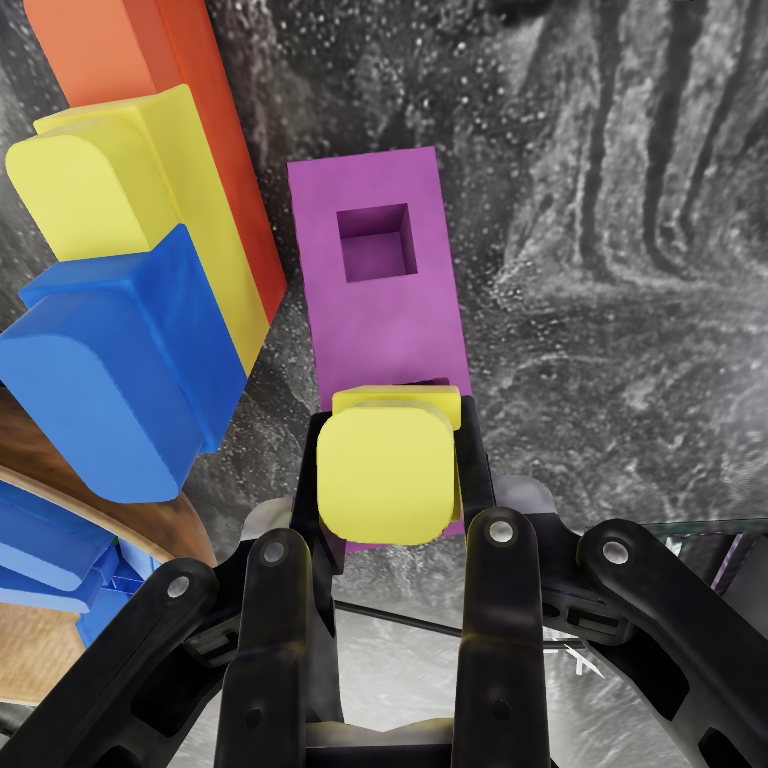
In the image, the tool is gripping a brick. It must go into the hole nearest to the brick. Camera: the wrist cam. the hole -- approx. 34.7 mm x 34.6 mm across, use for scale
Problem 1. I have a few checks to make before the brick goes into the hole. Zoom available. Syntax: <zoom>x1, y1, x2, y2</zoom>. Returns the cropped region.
<zoom>310, 330, 530, 550</zoom>
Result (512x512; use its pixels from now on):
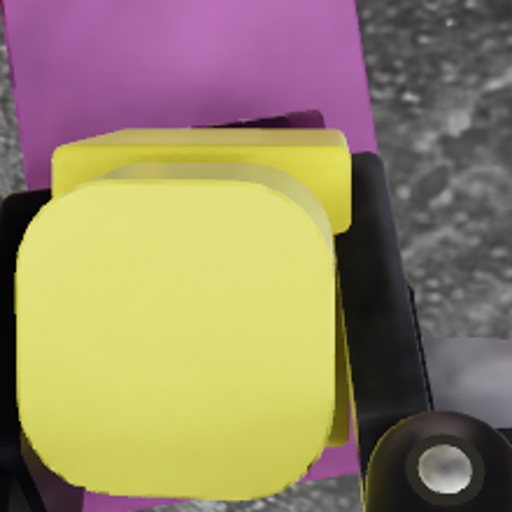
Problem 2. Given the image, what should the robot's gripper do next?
Tilt the brick's back end 12° right and 4° up in the image, pivoting on its leading end. Roll it 8° counterclockwise, as seen from its back end. Then guide it straight in.
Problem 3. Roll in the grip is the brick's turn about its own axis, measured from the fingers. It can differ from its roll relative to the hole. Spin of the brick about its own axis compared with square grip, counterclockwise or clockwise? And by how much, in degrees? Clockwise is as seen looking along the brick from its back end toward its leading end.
7° clockwise
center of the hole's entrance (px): (223, 243)
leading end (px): (229, 243)
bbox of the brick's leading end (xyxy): [116, 128, 345, 360]
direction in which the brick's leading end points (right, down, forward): [0.14, -0.04, 0.99]
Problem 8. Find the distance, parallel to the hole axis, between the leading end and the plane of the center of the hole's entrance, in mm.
Hard to tell when looking along the axis: roughly 0 to 18 mm. A side view would help.
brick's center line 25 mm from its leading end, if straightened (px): (254, 259)
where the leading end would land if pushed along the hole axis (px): (223, 239)
